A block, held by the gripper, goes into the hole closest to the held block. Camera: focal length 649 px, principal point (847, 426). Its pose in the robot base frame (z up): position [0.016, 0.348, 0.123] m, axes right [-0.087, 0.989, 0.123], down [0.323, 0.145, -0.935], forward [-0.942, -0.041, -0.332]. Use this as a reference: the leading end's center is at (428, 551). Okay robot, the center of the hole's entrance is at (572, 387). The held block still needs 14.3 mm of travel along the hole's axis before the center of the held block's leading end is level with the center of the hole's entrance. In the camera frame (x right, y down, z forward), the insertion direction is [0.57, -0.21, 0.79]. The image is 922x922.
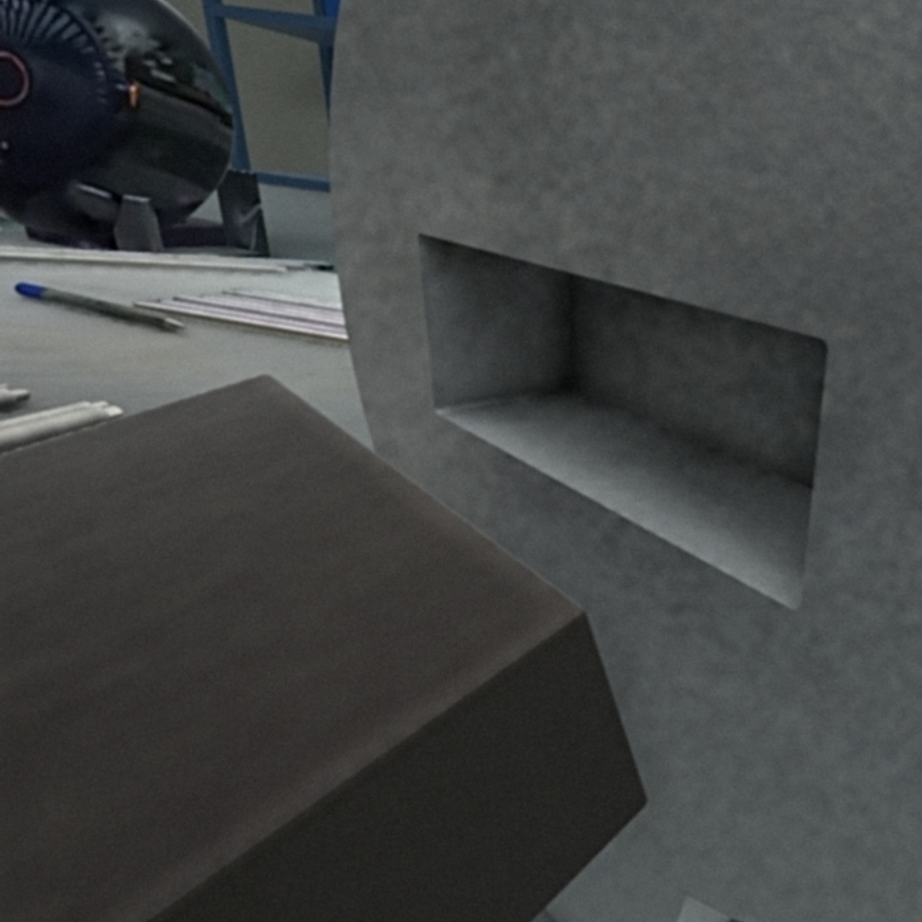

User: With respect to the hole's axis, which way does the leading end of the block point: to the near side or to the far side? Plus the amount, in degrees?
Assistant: near side, 7°
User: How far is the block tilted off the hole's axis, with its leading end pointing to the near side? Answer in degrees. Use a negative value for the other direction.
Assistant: 7
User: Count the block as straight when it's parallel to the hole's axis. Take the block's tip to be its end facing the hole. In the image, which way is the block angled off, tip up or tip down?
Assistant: Tip up
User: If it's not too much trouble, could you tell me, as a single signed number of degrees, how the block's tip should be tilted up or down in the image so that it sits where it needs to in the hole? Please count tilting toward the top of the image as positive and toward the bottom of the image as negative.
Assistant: -12°
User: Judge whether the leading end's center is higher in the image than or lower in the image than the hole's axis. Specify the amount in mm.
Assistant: lower, 13.7 mm
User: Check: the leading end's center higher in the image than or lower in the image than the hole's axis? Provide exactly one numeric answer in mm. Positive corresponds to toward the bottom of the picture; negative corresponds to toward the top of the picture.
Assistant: 13.7
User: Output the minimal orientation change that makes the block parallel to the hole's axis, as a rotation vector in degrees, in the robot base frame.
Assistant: [-7, -12, 1]
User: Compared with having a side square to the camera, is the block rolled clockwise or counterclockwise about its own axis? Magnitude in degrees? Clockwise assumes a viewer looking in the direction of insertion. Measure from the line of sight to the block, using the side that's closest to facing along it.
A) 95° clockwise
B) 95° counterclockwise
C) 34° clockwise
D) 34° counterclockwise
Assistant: C
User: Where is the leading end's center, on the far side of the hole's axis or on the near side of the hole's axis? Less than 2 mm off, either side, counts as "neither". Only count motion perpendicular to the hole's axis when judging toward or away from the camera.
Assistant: far side
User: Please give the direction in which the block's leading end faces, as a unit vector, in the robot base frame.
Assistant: [-0.83, 0.50, 0.25]
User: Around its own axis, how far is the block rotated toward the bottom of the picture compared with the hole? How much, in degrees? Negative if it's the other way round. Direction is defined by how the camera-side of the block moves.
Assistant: 1
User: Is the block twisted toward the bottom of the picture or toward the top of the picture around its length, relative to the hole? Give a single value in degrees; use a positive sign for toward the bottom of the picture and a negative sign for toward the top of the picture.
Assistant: 1
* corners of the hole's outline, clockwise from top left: (417, 232), (828, 340), (799, 613), (434, 412)
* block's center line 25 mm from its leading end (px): (116, 718)
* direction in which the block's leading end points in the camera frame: [0.60, -0.43, 0.68]
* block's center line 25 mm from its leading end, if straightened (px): (83, 665)
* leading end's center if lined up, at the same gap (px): (437, 410)
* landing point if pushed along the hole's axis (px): (551, 511)
